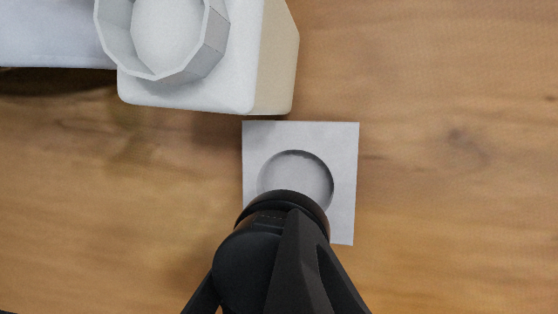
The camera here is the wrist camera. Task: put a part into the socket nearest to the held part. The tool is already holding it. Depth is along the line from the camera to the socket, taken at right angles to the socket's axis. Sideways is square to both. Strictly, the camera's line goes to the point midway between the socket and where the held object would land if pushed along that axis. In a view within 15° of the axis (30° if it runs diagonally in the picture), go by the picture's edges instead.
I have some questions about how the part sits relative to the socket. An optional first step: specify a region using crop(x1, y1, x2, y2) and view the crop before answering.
crop(210, 110, 410, 310)
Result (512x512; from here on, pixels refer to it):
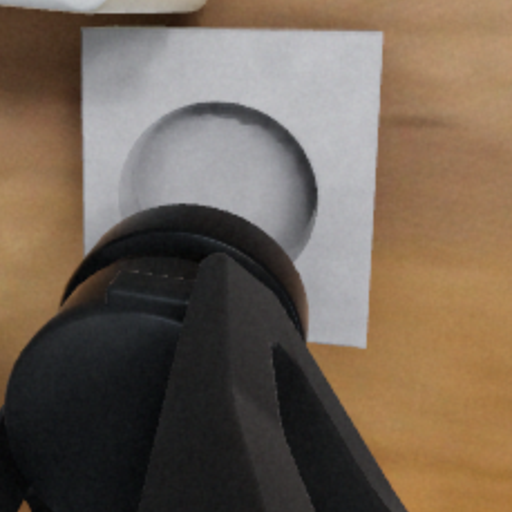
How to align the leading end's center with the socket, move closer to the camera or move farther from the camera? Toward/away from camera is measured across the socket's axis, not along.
Closer
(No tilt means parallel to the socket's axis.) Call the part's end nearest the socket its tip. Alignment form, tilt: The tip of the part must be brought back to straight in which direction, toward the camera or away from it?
The tip must be brought back 5.5° away from the camera.
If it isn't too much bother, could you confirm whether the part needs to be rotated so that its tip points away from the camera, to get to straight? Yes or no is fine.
Yes
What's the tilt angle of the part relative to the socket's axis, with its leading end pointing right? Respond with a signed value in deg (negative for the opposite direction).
-3.8
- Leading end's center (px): (190, 309)
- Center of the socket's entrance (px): (215, 199)
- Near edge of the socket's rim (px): (260, 110)
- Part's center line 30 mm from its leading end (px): (156, 416)
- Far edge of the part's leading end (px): (144, 396)
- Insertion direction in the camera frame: [0.21, -0.15, 0.97]
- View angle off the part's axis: 32.2°
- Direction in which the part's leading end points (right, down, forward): [0.19, -0.26, 0.95]
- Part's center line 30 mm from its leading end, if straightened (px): (151, 394)
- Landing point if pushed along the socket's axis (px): (214, 256)
